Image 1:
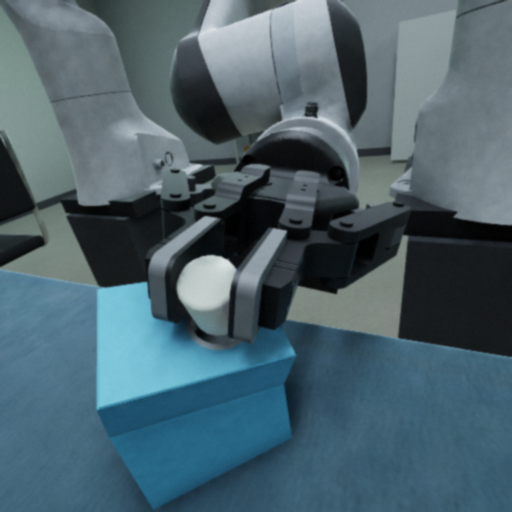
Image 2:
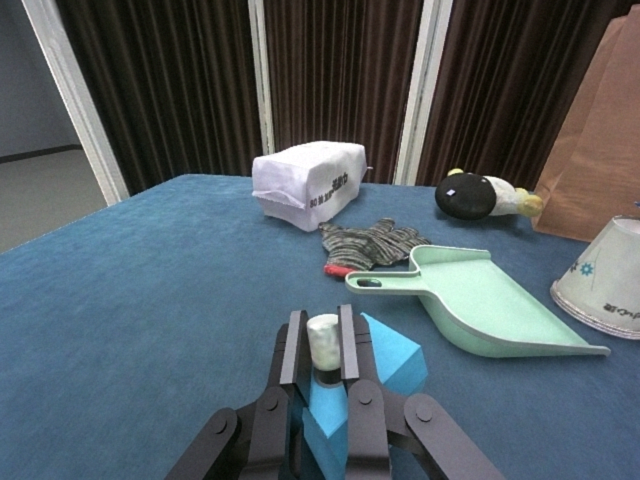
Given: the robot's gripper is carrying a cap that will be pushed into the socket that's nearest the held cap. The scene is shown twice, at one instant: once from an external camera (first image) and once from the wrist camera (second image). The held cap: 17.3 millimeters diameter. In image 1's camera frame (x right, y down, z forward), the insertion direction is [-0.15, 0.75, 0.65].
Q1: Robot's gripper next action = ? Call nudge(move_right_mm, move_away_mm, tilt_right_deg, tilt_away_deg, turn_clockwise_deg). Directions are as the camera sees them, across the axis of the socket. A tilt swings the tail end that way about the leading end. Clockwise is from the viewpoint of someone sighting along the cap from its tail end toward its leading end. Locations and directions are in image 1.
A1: nudge(-0.3, -0.3, 13, 17, 0)
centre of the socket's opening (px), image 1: (218, 320)
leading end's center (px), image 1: (220, 310)
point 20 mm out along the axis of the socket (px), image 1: (222, 280)
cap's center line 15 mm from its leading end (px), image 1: (211, 291)
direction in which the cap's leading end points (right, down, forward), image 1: [0.08, 0.54, 0.84]
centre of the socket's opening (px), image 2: (333, 368)
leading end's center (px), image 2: (330, 361)
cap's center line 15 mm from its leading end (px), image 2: (325, 332)
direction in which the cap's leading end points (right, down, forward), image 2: [0.16, 0.99, 0.04]
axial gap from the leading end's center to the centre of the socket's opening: 5.1 mm
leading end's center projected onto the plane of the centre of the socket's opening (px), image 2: (333, 368)
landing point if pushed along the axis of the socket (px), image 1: (219, 320)
